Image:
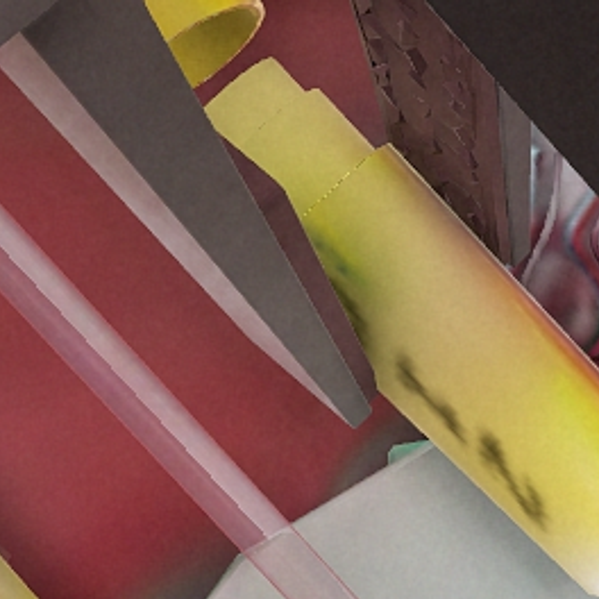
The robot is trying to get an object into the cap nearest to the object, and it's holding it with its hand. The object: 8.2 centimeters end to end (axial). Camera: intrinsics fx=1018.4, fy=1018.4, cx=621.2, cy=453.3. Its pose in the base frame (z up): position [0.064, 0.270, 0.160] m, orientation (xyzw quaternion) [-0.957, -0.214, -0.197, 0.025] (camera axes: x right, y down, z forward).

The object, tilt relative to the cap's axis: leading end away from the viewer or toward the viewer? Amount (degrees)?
Toward, 4°
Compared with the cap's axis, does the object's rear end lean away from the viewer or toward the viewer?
Away
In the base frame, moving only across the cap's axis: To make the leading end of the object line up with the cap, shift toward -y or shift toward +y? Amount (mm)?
-y, 1 mm
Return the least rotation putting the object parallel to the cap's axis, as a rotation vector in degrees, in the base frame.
[-1, -2, -7]
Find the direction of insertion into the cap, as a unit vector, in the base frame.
[-0.90, 0.43, -0.02]
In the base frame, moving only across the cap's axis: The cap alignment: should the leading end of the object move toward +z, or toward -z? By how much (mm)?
0 mm
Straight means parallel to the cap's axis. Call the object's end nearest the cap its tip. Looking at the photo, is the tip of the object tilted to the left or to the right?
To the left.
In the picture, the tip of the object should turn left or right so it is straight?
right
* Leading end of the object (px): (223, 105)
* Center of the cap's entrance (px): (183, 63)
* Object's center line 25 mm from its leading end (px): (370, 255)
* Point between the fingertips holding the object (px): (391, 290)
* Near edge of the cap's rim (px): (166, 42)
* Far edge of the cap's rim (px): (198, 81)
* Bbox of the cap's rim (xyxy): [111, 9, 253, 116]
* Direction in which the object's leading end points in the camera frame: [-0.65, -0.69, -0.32]
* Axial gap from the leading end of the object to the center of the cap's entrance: 6 mm
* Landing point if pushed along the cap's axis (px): (188, 60)
